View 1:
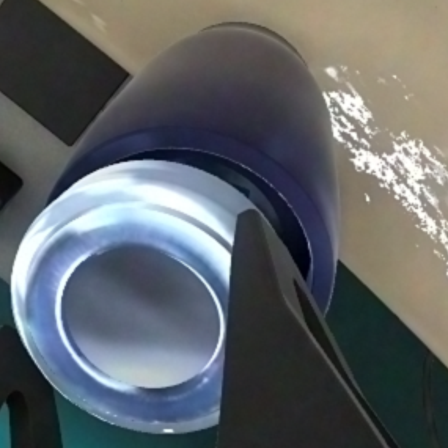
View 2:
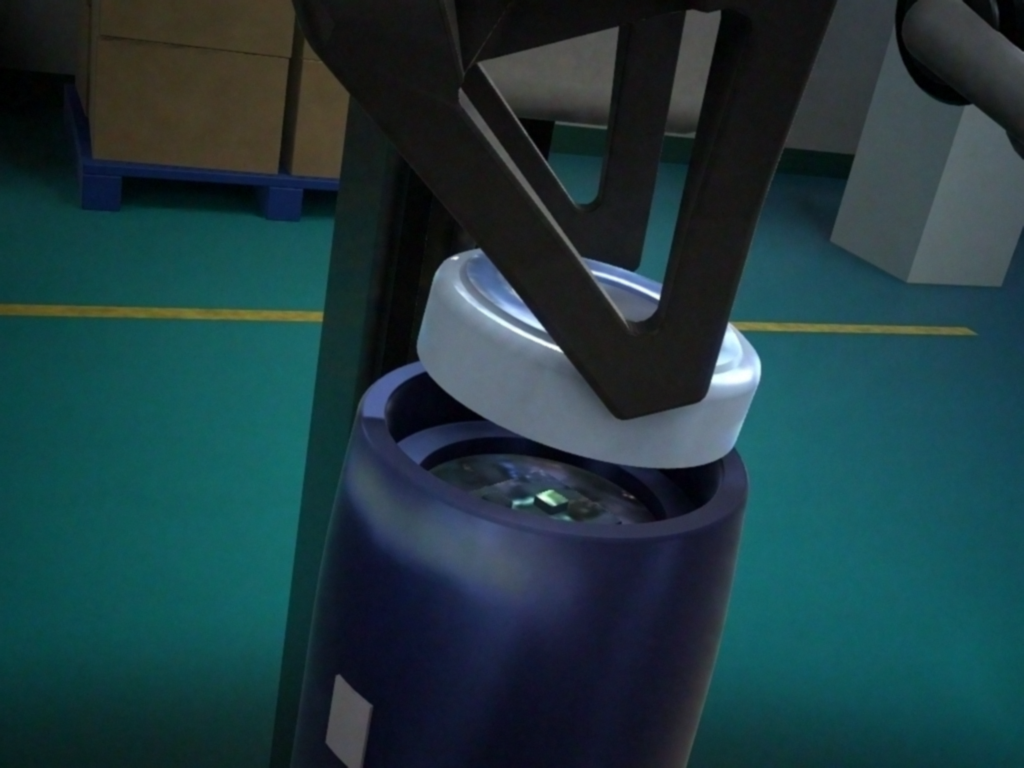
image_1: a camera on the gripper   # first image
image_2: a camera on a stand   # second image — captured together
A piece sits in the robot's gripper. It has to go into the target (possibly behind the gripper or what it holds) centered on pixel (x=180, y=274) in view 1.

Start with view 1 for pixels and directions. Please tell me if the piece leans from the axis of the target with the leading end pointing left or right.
Right

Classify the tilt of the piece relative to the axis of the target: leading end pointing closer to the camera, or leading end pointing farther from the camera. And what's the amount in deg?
Farther, 4 degrees

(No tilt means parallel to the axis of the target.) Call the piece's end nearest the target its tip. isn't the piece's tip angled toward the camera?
no
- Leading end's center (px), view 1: (157,290)
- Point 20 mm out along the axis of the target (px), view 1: (164,321)
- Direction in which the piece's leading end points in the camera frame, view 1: [0.33, -0.41, 0.85]
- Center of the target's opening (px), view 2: (555,432)
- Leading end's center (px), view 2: (578,382)
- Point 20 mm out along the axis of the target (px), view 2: (577,331)
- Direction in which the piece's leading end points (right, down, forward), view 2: [-0.26, 0.88, 0.38]
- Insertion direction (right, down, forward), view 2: [-0.18, 0.90, 0.39]
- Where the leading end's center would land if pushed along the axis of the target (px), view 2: (567,428)
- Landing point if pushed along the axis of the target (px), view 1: (165,269)
